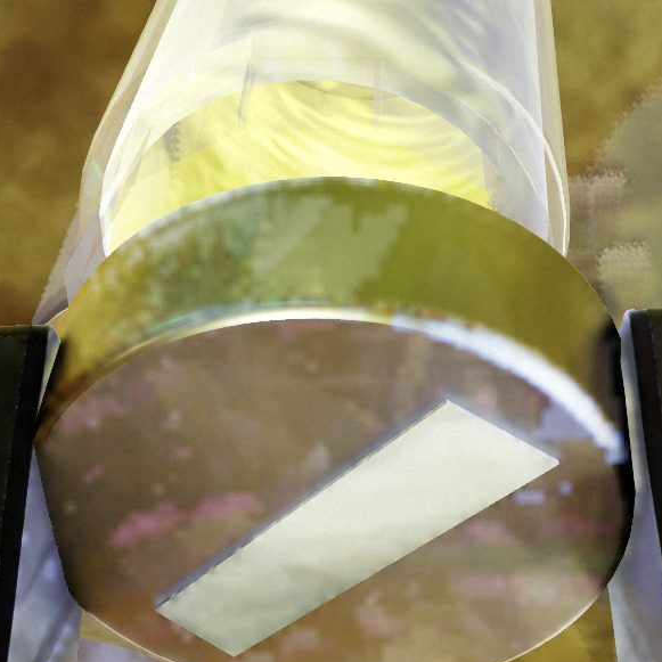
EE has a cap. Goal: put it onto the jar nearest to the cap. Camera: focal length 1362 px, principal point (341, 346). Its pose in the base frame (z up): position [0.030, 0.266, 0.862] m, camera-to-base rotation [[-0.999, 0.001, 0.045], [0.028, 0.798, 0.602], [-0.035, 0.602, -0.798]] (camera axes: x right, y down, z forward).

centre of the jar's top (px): (312, 331)
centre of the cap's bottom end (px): (339, 404)
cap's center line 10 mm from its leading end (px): (334, 500)
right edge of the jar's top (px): (560, 349)
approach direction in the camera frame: [0.04, -0.60, 0.80]
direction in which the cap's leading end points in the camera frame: [0.03, -0.69, 0.72]
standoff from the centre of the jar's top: 3 mm
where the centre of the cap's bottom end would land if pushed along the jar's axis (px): (340, 383)
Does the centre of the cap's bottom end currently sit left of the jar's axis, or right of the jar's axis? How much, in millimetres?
3 mm right
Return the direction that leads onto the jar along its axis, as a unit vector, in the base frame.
[0.00, 0.00, -1.00]
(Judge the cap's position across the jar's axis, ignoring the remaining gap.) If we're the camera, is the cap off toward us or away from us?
away from us
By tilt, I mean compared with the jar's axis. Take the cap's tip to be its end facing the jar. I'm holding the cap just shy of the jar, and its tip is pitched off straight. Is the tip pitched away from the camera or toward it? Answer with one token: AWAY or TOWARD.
TOWARD
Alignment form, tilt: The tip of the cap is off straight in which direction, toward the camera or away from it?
The tip is off straight by 6° toward the camera.
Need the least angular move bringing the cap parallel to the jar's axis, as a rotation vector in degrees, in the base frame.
[6, 0, 0]
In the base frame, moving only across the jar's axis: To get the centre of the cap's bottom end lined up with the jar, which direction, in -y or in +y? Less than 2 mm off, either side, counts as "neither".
-y
